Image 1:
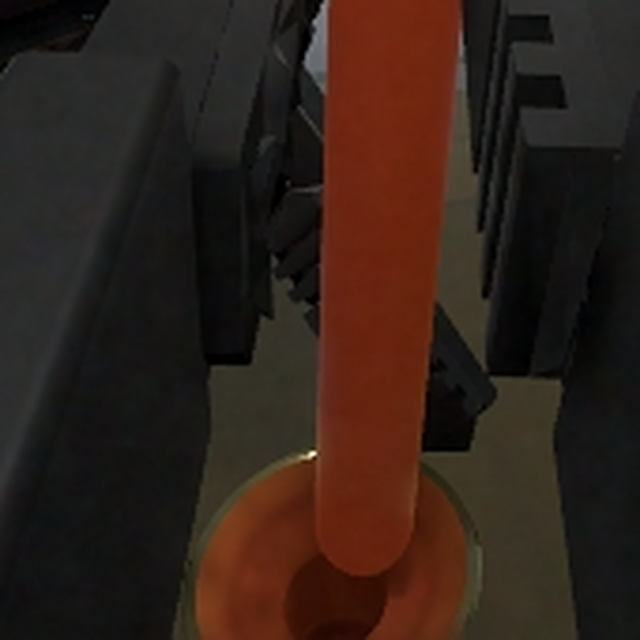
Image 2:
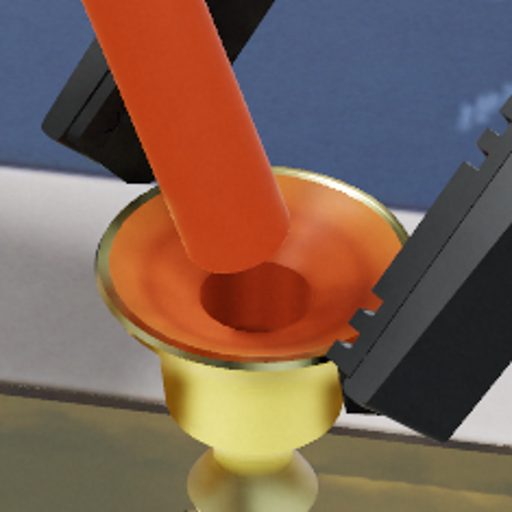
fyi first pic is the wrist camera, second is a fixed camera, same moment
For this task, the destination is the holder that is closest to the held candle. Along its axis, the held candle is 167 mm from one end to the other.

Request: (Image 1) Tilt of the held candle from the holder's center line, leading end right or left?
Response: left
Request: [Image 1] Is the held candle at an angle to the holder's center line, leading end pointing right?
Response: no
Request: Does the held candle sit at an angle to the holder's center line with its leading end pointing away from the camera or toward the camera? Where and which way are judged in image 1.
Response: away
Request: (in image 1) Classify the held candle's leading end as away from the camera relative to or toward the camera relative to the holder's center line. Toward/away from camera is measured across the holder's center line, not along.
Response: toward
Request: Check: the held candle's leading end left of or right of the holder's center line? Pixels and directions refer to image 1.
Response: right
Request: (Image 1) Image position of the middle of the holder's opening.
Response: (333, 560)
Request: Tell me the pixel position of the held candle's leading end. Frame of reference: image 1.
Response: (364, 522)
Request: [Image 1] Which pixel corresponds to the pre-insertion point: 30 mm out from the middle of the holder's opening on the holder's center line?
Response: (321, 325)
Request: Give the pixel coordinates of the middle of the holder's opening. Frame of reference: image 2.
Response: (256, 259)
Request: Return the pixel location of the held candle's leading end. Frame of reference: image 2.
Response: (241, 241)
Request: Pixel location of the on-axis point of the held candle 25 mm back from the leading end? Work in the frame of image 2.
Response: (164, 51)
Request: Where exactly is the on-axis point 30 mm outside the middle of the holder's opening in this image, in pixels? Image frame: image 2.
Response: (261, 26)
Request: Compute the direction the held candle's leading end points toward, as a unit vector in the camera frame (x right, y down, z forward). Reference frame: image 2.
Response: [0.36, 0.79, 0.49]
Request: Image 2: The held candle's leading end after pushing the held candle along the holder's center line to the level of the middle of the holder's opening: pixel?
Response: (240, 279)
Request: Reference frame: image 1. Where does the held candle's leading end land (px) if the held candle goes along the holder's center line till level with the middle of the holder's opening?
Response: (365, 560)
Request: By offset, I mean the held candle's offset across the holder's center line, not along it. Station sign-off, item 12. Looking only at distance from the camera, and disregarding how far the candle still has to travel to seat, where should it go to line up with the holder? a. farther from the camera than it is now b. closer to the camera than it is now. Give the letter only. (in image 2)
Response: a
